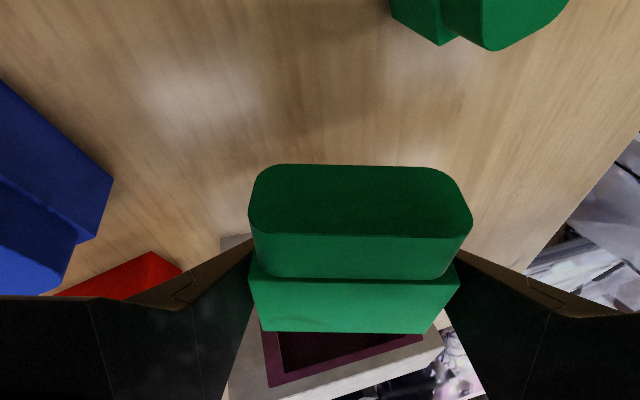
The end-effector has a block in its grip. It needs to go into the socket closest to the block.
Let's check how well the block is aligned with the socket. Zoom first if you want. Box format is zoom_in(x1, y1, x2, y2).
zoom_in(140, 40, 500, 400)
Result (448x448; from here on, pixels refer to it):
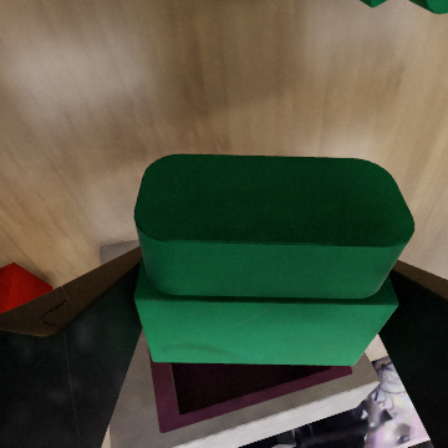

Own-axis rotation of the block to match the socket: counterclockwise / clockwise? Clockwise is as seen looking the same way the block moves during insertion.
counterclockwise

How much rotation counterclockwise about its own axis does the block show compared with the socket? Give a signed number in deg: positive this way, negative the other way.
-16

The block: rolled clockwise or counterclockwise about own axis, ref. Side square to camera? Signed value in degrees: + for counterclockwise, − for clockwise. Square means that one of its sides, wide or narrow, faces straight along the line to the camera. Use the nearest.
11

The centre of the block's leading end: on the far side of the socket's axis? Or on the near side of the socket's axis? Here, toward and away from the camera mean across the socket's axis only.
near side

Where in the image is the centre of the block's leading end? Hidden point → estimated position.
(251, 316)

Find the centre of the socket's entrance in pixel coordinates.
(245, 349)

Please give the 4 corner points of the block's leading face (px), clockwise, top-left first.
(164, 275), (334, 278), (355, 366), (151, 362)

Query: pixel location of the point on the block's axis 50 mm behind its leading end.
(267, 218)

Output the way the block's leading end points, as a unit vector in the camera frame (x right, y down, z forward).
[-0.02, 0.71, 0.71]

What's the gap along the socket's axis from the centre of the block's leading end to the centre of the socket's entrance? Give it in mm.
44.9 mm

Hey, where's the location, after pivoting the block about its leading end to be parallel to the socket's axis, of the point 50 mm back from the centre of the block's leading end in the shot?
(268, 218)

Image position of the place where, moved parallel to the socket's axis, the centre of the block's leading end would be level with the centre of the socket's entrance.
(243, 366)
